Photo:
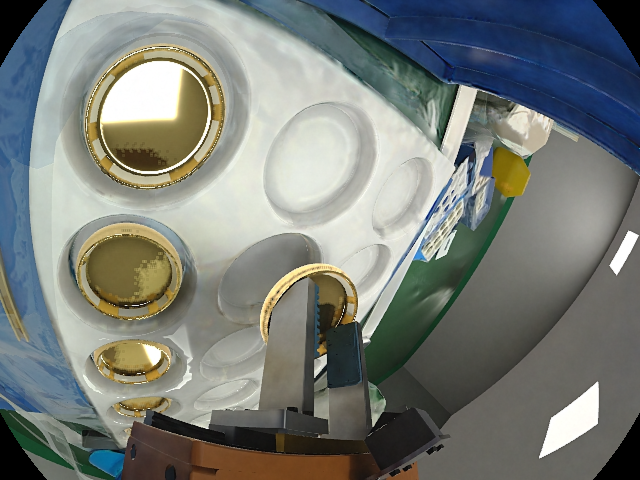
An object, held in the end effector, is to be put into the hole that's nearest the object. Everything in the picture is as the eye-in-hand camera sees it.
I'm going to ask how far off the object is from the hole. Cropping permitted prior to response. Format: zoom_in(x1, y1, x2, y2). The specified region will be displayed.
zoom_in(130, 160, 390, 420)
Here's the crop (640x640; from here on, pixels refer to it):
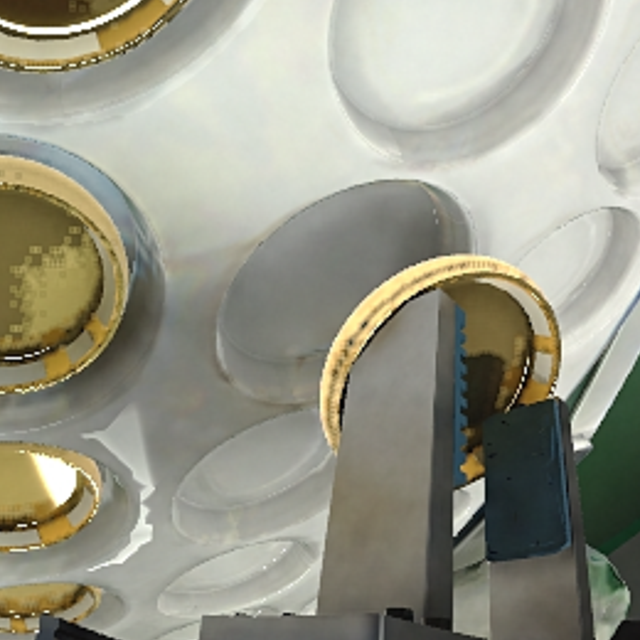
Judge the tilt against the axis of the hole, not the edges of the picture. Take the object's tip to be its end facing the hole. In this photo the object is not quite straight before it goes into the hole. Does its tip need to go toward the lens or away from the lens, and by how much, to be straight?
Toward the lens, 21°
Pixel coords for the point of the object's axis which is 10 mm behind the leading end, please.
(458, 391)
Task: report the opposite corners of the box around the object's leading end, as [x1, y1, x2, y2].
[318, 253, 539, 477]
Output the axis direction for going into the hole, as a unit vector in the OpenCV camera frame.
[-0.56, -0.54, 0.63]
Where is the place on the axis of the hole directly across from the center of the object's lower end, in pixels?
(417, 390)
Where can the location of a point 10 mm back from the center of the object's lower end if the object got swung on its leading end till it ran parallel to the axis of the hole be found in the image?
(460, 401)
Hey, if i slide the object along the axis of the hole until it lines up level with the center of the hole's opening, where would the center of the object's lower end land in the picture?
(375, 290)
